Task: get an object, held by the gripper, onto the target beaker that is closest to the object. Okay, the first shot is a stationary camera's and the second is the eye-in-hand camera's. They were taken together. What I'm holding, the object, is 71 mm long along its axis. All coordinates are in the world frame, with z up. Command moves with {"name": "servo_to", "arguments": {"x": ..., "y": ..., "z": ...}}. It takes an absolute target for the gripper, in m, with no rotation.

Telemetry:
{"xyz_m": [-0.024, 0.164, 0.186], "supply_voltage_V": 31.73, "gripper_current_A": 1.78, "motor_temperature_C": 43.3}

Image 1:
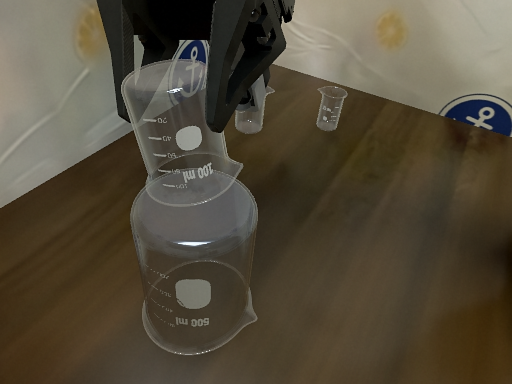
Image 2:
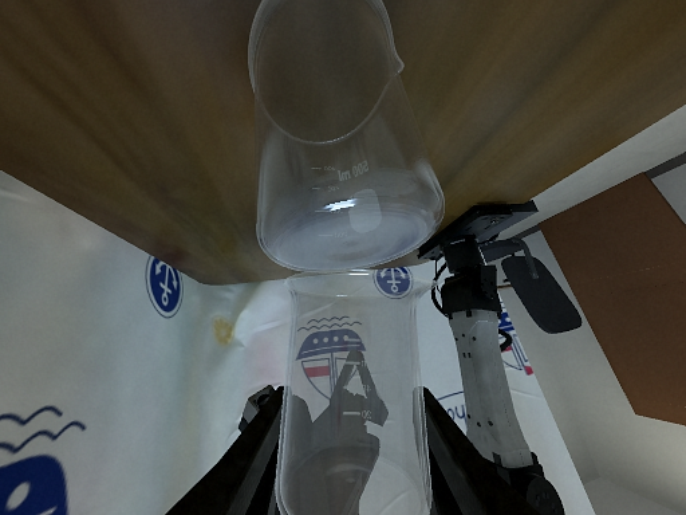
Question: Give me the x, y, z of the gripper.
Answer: [-0.024, 0.164, 0.186]
